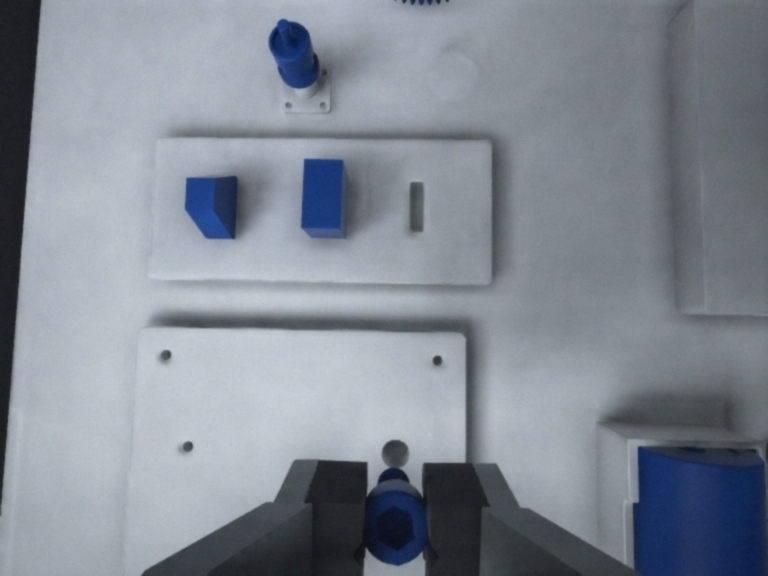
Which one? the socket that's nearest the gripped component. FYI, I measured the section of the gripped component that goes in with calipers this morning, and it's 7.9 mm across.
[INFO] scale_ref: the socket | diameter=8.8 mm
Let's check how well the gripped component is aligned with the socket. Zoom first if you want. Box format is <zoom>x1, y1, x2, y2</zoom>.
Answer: <zoom>280, 326, 530, 576</zoom>
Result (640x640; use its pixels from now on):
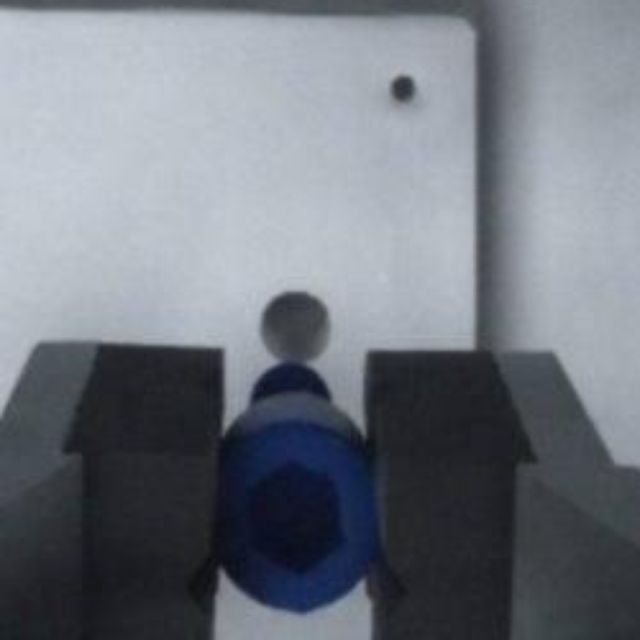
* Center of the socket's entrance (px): (296, 327)
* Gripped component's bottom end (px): (290, 405)
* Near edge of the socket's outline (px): (295, 291)
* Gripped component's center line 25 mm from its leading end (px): (294, 501)
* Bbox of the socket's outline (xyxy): [261, 292, 331, 363]
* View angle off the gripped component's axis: 14 degrees
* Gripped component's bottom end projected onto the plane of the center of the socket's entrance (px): (290, 299)
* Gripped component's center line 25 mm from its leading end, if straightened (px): (290, 547)
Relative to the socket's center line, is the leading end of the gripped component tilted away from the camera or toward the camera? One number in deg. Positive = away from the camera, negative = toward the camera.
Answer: 7
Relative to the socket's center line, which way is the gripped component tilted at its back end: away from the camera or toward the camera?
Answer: Toward
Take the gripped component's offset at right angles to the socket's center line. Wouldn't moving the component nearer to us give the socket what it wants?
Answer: No
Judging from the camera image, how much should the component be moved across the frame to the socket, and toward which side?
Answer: 1 mm toward the right
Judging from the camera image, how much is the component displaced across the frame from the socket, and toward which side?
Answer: 1 mm toward the left
